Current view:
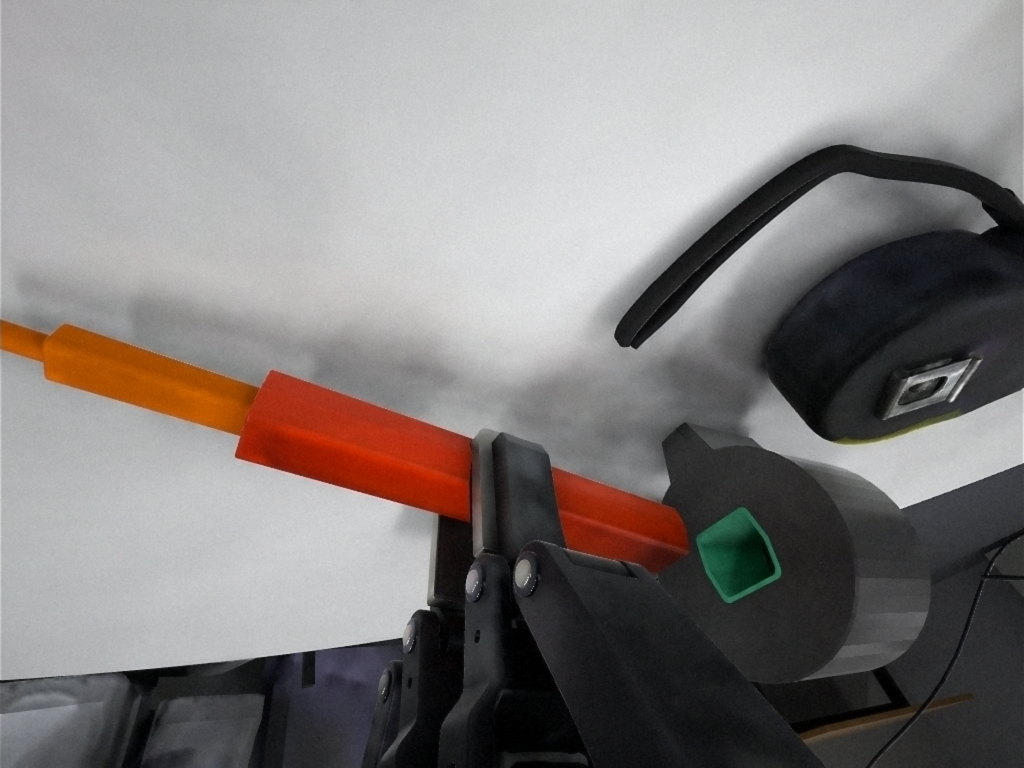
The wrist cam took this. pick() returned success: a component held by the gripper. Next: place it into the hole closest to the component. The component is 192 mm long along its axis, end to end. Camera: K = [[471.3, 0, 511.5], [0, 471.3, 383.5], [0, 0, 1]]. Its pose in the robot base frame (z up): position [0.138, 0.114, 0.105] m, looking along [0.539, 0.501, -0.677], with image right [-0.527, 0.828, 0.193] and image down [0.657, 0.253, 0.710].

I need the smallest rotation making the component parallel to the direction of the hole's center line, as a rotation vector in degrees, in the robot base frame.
[-10, -1, 2]
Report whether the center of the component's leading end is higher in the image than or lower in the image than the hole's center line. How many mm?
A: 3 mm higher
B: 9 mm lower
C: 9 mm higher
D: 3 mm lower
A
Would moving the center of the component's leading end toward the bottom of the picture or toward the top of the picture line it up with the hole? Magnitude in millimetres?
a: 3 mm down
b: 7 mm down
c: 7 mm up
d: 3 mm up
a
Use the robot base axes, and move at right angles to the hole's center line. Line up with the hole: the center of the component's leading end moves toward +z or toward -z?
+z
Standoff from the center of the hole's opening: 18 mm
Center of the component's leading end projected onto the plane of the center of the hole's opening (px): [700, 543]
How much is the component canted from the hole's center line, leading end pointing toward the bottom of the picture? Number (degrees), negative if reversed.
10
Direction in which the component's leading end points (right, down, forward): [0.86, 0.35, 0.36]
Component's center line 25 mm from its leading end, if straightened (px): [609, 536]
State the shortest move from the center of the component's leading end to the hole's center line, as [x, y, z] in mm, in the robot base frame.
[-10.3, -0.7, 9.3]
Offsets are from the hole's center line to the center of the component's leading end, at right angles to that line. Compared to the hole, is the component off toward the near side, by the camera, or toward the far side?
Toward the far side, 14 mm.
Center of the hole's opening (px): [735, 554]
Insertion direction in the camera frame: [0.86, 0.21, 0.46]
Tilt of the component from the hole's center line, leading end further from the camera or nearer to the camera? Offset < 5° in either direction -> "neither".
neither
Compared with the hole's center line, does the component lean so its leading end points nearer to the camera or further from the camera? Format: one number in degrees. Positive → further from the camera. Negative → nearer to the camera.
-3
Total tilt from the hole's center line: 10°
